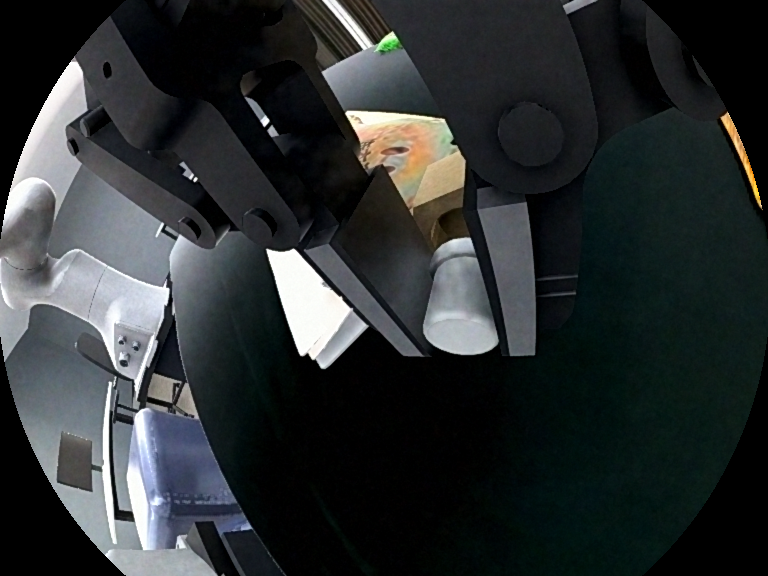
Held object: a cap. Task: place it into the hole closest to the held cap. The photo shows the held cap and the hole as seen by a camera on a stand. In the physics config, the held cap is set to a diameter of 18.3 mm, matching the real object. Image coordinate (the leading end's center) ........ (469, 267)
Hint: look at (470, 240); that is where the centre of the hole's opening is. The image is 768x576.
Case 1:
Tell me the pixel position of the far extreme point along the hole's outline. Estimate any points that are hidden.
(467, 267)

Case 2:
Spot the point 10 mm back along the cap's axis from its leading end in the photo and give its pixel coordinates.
(466, 301)

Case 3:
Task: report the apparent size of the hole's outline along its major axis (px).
79

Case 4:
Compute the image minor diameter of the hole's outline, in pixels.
60

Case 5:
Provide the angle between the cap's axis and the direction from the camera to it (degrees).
45

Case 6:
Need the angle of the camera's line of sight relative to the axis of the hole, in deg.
41

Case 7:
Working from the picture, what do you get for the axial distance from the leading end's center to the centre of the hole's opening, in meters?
0.0130

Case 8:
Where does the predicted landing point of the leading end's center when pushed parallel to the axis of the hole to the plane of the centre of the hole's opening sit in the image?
(473, 232)

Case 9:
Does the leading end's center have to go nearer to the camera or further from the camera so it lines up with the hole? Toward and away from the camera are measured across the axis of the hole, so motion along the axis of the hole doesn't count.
further

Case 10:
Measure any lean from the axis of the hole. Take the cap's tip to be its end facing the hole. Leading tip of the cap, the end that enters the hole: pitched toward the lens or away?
Away

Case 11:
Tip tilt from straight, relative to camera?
2° away from the camera.
